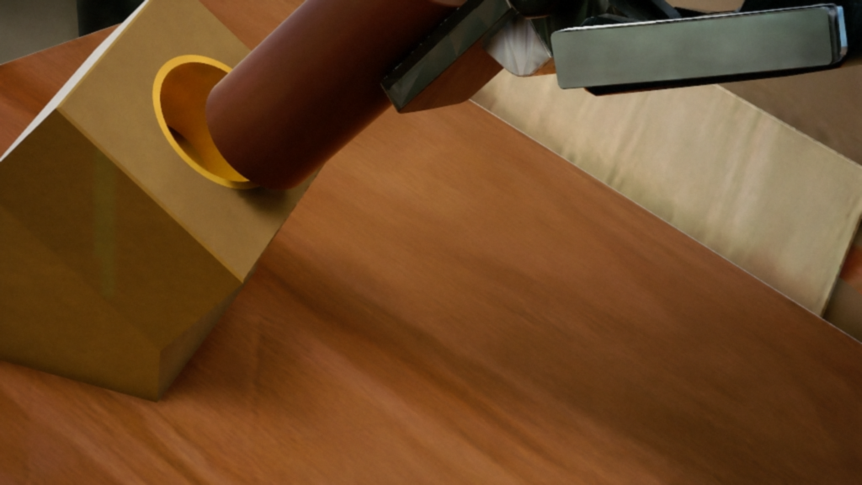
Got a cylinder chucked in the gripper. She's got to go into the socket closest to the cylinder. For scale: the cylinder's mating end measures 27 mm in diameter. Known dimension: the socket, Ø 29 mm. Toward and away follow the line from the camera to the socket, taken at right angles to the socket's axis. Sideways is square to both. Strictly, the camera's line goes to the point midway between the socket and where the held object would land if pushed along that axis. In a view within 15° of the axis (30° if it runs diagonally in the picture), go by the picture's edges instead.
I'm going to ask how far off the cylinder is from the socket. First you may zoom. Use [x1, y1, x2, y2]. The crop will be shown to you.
[50, 0, 440, 390]
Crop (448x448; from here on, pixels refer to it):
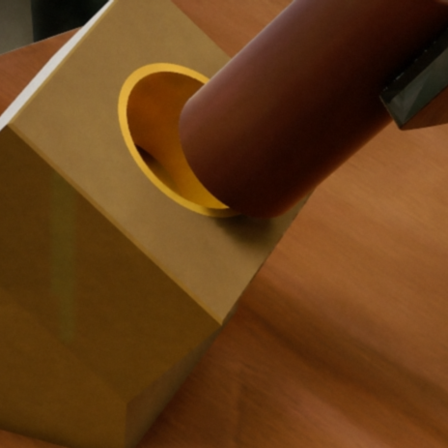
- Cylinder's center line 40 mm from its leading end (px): (371, 36)
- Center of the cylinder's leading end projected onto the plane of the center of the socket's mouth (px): (219, 172)
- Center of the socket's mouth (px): (193, 139)

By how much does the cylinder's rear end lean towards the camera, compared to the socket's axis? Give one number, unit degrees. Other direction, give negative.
1.2

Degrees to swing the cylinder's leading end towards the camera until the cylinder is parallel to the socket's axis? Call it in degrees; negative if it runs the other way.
1.2

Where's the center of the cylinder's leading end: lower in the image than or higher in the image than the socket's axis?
Lower

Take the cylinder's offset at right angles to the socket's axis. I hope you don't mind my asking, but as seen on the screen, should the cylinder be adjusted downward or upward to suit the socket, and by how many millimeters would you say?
Upward, 8 mm
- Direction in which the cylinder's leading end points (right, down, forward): [-0.61, 0.48, 0.64]
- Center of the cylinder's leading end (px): (240, 153)
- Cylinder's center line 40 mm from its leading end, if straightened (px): (374, 35)
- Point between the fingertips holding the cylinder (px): (383, 32)
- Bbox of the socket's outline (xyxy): [126, 71, 258, 208]
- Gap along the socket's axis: 7 mm
